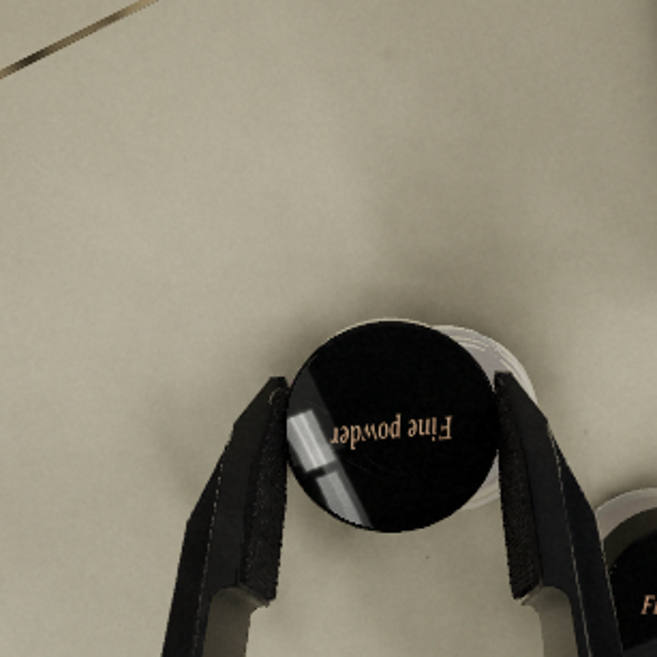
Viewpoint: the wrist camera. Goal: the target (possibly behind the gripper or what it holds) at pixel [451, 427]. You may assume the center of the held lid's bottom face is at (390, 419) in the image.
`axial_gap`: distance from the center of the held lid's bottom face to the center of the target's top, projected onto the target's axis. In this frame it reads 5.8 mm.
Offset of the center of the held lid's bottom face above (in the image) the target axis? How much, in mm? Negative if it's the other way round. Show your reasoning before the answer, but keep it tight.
Leading end at (390, 419), target at (451, 427)
Gap along the axis ≈ 5.8 mm
Pushed straight on, it lands at (390, 414)
Its miss has a component of 13.7 px toward the top of the picture
Scale that way ≈ 3.6 px/mm
Offset = 13.7 / 3.6 = 3.8 mm
Final answer: 3.8
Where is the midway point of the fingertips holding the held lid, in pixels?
(390, 379)
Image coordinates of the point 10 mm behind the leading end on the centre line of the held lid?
(391, 429)
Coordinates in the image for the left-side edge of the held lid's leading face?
(289, 419)
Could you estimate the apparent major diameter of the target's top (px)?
179 px
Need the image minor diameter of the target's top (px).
171 px
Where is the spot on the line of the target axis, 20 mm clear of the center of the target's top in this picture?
(463, 449)
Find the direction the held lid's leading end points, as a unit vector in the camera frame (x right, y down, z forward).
[-0.01, -0.16, 0.99]
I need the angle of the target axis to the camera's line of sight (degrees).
17°
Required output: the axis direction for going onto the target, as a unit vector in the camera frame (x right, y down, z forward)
[-0.02, -0.17, 0.99]
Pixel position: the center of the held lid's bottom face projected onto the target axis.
(454, 433)
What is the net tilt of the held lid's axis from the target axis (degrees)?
0°
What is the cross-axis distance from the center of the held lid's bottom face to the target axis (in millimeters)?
17.2 mm
